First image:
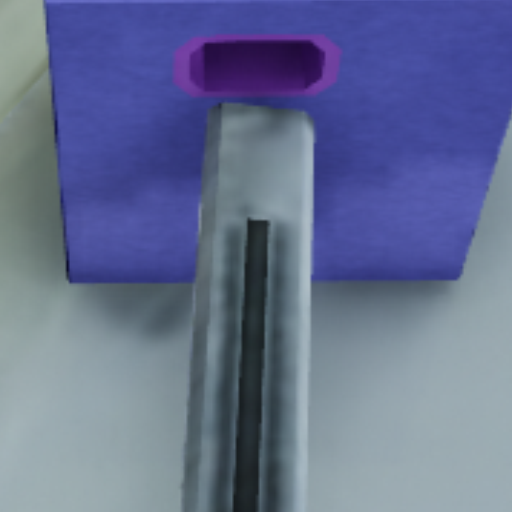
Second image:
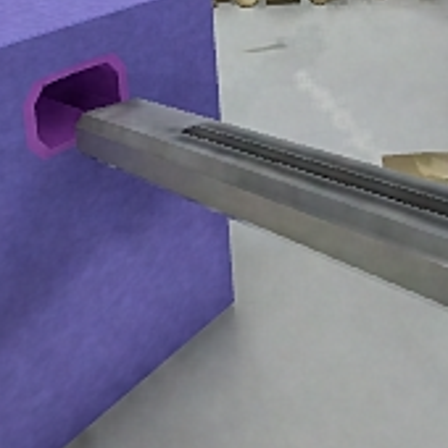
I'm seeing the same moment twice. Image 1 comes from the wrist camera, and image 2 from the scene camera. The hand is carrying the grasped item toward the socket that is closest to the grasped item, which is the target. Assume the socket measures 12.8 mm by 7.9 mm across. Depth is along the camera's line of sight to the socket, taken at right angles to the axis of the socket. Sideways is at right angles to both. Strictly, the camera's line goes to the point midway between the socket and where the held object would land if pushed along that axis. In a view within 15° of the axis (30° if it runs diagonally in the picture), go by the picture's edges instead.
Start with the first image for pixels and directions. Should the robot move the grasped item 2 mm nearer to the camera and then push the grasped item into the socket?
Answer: No. Tilt the grasped item's rear end 5 degrees to the right and 4 degrees further from the camera, pivoting on its leading end. Roll it 5 degrees anticlockwise, as seen from its rear end. Then make that move, and push it straight in.
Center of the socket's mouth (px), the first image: [256, 66]
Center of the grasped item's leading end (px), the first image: [259, 122]
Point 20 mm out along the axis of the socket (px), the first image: [266, 244]
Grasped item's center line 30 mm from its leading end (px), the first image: [246, 399]
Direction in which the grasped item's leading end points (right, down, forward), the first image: [0.09, -0.81, 0.58]
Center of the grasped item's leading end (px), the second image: [112, 126]
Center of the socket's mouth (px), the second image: [79, 103]
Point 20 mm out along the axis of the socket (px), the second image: [205, 145]
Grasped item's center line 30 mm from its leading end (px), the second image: [329, 202]
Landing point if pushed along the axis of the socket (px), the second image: [82, 115]
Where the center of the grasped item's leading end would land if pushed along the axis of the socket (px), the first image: [256, 76]
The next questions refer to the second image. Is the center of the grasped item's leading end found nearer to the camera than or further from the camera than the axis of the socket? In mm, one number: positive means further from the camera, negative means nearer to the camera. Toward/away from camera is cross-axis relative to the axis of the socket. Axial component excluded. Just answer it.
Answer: 1
